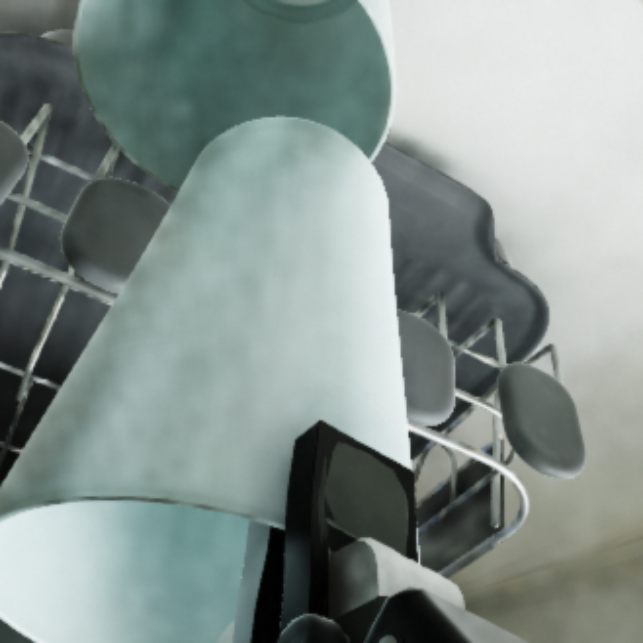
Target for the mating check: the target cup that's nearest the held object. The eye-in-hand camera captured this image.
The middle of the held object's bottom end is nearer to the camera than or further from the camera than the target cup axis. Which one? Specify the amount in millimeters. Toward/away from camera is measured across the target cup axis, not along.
Further, 22.1 mm

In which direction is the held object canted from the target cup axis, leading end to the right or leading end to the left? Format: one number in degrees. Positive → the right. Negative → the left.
-1

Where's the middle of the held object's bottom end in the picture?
x=290, y=197

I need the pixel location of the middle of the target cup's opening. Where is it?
x=234, y=85

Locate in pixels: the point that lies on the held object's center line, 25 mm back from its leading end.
x=276, y=256

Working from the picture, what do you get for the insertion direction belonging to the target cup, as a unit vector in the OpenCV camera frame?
[0.14, -0.75, 0.65]

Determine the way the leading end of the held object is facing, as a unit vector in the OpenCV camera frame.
[0.12, -0.75, 0.65]

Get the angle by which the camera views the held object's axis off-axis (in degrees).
40 deg

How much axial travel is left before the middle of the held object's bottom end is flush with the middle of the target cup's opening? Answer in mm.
9.7 mm

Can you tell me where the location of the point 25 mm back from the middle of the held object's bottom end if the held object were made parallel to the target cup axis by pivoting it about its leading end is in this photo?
x=274, y=255

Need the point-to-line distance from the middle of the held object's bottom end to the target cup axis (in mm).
32.9 mm
